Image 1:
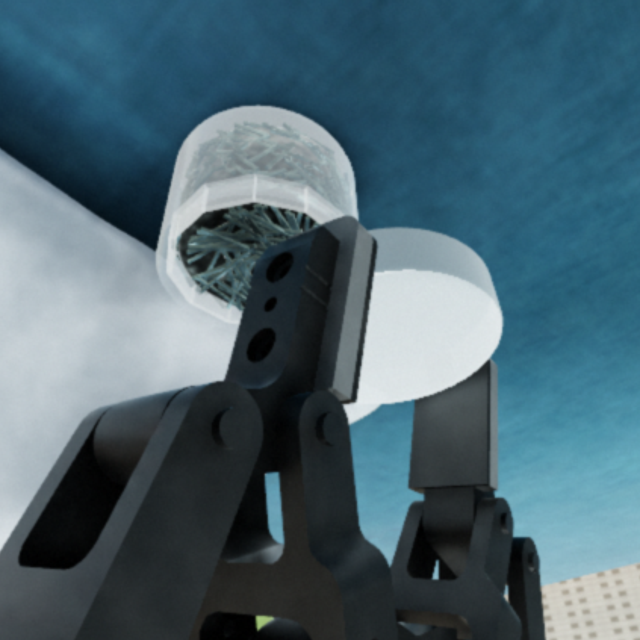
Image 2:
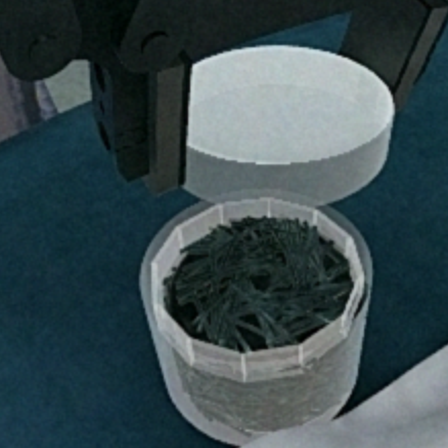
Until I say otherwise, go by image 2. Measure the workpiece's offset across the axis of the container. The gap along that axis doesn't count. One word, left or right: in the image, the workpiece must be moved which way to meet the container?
left
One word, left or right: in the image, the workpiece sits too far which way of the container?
right
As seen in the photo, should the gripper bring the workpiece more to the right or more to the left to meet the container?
It should bring it more to the left.
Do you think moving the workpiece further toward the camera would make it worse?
No
